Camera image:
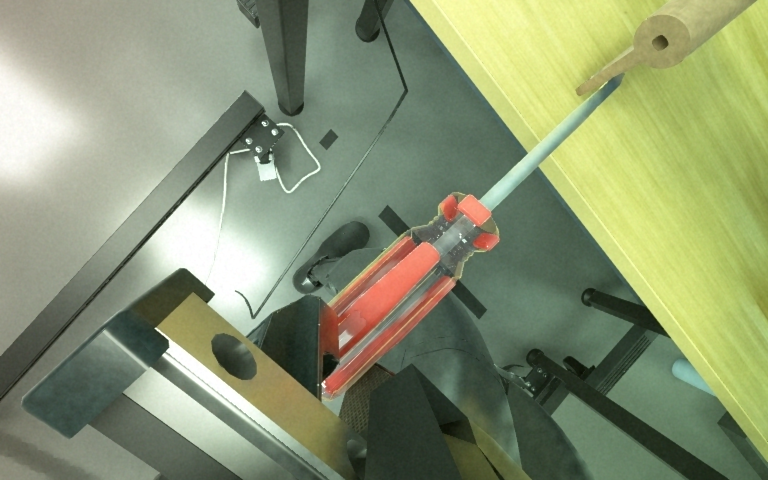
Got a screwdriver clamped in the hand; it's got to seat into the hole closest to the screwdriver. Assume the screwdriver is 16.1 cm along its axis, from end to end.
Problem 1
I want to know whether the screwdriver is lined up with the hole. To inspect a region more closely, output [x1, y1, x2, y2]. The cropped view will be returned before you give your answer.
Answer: [560, 10, 690, 140]
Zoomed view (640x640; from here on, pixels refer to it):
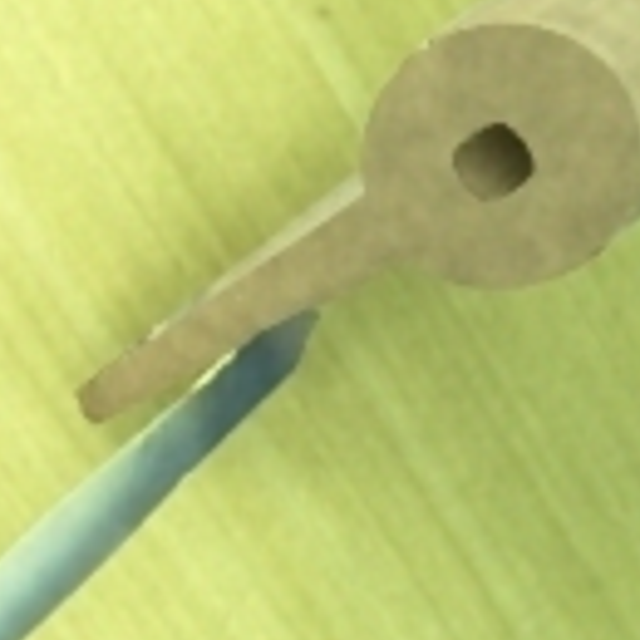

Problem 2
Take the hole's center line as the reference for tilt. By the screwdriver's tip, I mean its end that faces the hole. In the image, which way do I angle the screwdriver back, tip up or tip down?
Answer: Tip down

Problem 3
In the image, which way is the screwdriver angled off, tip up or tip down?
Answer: Tip up
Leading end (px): (309, 315)
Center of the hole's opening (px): (492, 162)
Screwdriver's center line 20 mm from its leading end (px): (139, 477)
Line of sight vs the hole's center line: 41°
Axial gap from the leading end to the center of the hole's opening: 20.7 mm
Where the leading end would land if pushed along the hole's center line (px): (497, 166)
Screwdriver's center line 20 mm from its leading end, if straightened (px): (122, 463)
